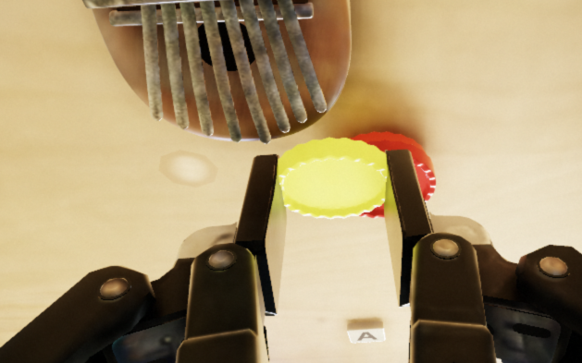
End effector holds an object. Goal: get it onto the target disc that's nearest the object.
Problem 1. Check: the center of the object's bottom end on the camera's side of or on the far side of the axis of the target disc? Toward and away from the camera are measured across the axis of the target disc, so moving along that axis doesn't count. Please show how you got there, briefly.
Leading end at (333, 171), target disc at (382, 189)
Gap along the axis ≈ 5.0 mm
Pushed straight on, it lands at (333, 157)
Its miss has a component of 34.3 px towards the camera
Scale that way ≈ 2.16 px/mm
Offset = 34.3 / 2.16 = 15.9 mm
Answer: Camera's side

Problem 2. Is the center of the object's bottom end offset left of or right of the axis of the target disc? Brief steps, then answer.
Leading end at (333, 171), target disc at (382, 189)
Gap along the axis ≈ 5.0 mm
Pushed straight on, it lands at (333, 157)
Its miss has a component of 48.0 px left
Scale that way ≈ 3.49 px/mm
Offset = 48.0 / 3.49 = 13.8 mm
Answer: Left

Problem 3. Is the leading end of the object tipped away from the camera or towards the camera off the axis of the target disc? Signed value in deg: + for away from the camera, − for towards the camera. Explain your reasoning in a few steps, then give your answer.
If it were straight, the object would be seen about 51° from end-on
It's seen about 57° from end-on
Its rear end leans 57 - 51 = 6° away from the camera, so its leading end points towards the camera
Answer: -6

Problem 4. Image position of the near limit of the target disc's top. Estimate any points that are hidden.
(383, 154)

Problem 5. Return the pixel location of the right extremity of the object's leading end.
(392, 168)

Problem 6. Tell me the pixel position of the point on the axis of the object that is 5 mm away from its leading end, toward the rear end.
(333, 187)

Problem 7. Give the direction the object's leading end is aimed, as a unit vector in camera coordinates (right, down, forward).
[-0.04, -0.85, 0.52]

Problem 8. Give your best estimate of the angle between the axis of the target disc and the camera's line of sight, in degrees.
54°

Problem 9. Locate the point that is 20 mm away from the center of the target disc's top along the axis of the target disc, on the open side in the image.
(387, 247)

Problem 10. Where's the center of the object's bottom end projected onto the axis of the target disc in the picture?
(383, 203)
